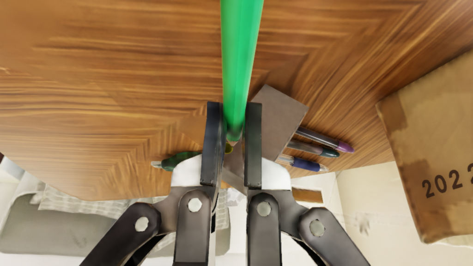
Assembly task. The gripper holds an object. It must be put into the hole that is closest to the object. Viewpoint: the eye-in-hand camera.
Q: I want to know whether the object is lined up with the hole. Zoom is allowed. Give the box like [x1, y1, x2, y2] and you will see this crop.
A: [180, 90, 280, 190]
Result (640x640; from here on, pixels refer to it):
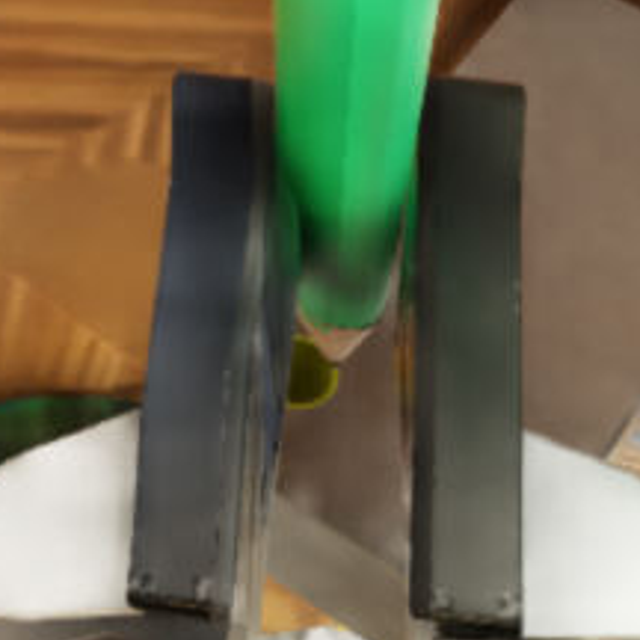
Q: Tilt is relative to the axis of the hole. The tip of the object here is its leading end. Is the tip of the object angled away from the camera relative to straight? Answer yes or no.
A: yes
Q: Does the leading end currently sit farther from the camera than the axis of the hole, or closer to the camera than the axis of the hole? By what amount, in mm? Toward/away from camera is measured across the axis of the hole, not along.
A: 0.1 mm closer
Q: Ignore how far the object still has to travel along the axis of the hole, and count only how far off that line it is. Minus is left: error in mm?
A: 3.7 mm
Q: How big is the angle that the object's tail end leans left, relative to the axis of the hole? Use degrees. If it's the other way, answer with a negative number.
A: +1
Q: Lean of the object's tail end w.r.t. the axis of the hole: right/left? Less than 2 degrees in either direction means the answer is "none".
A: none
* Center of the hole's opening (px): [295, 371]
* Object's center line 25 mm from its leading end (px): [339, 280]
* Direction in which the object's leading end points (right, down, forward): [-0.04, 0.34, 0.94]
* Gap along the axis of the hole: 2.1 mm
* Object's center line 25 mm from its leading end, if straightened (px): [348, 229]
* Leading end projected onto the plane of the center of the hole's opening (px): [332, 374]
